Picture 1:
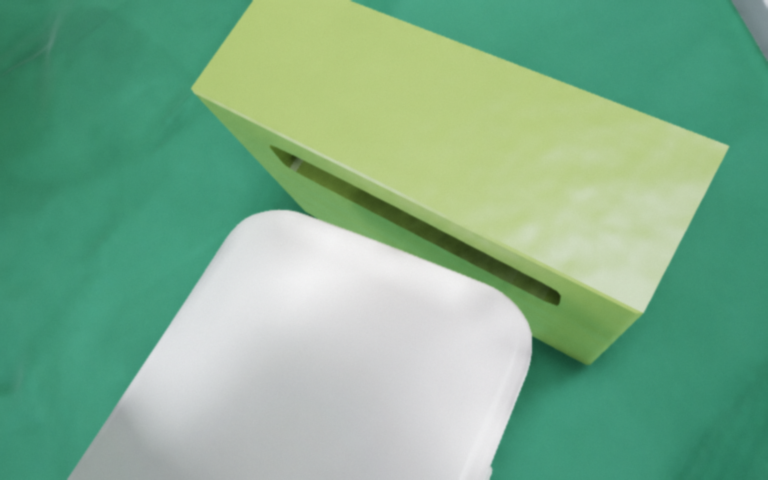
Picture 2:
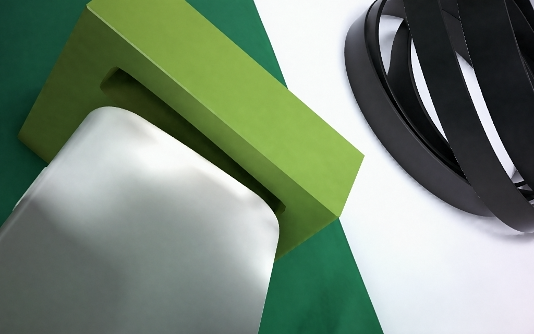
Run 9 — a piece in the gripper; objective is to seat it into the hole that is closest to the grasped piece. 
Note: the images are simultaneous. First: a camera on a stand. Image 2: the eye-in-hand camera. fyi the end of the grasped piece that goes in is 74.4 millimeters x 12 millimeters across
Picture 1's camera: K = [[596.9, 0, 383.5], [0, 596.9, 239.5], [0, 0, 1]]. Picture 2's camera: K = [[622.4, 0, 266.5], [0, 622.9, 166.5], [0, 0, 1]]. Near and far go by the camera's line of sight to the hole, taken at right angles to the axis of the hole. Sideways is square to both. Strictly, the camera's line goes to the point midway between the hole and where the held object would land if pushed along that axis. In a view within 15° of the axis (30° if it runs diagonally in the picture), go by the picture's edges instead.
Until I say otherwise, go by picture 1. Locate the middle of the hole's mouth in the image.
(404, 220)

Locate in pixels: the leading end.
(390, 253)

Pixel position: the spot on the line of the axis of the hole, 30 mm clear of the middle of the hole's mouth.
(337, 330)

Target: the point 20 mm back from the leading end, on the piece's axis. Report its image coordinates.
(350, 329)

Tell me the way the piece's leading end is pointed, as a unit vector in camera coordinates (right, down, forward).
[0.44, -0.82, 0.37]

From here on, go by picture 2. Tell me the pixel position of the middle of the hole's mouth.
(194, 147)

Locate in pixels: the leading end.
(191, 162)

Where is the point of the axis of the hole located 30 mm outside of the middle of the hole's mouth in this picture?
(153, 202)

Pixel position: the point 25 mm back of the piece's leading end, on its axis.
(171, 208)

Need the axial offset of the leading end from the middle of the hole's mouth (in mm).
8.8

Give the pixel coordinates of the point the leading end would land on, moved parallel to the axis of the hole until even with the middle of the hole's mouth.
(202, 147)

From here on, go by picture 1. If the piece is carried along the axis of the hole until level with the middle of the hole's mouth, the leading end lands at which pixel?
(410, 220)

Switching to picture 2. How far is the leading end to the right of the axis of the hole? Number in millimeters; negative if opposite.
2.3

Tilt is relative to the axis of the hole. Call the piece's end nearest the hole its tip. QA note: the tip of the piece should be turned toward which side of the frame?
Right

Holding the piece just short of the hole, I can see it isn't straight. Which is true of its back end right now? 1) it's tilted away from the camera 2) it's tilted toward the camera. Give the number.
2

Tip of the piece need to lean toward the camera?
Yes

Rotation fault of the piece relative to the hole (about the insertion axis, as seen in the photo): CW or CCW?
CCW

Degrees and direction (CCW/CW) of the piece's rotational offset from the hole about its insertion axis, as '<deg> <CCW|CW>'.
1.9 CCW

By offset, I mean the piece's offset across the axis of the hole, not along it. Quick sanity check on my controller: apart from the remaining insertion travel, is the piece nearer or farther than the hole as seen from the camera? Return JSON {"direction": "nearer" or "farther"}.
{"direction": "nearer"}

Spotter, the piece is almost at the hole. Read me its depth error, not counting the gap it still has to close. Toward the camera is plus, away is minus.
+2.5 mm
